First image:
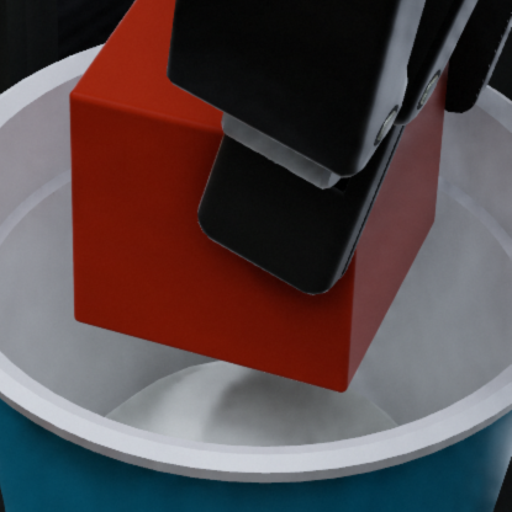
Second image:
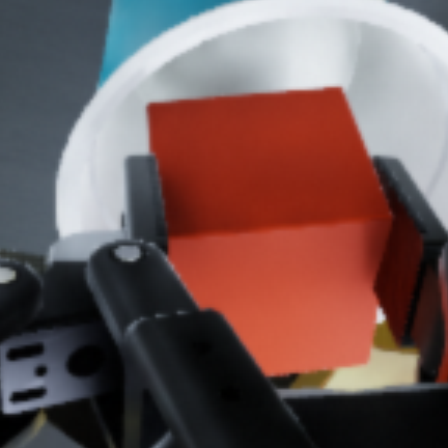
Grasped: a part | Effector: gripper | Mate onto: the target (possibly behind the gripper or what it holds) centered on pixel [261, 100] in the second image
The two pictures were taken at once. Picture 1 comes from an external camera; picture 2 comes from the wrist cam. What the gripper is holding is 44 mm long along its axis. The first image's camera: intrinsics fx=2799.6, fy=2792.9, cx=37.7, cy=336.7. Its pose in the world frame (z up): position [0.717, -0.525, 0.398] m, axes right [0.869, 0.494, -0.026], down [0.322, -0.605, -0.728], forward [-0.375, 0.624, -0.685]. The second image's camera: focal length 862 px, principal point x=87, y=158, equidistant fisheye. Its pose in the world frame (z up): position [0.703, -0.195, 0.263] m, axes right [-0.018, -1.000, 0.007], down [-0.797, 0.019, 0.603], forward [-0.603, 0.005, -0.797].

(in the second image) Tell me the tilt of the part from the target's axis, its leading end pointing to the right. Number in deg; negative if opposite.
1
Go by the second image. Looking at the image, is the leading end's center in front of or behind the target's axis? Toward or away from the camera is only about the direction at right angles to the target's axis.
behind
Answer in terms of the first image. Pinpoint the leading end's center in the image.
x=257, y=271
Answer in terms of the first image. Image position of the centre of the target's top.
x=253, y=418
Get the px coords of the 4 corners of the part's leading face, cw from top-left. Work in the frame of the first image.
x=177, y=158, x=435, y=222, x=345, y=397, x=72, y=323
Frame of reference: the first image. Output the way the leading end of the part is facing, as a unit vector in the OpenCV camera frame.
[0.02, 0.74, 0.67]
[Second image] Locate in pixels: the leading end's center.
x=246, y=170
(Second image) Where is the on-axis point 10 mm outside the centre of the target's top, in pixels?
x=268, y=122
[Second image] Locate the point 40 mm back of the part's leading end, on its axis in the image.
x=271, y=295
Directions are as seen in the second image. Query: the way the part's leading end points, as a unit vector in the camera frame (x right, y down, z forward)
[0.01, -0.61, 0.79]
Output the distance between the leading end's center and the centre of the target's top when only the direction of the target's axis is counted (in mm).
24 mm
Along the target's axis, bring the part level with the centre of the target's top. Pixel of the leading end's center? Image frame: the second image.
x=231, y=112
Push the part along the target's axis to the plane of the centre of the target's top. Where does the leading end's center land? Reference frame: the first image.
x=253, y=382
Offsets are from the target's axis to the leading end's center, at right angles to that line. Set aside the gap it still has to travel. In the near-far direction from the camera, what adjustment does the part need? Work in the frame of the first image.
Move it nearer the camera.
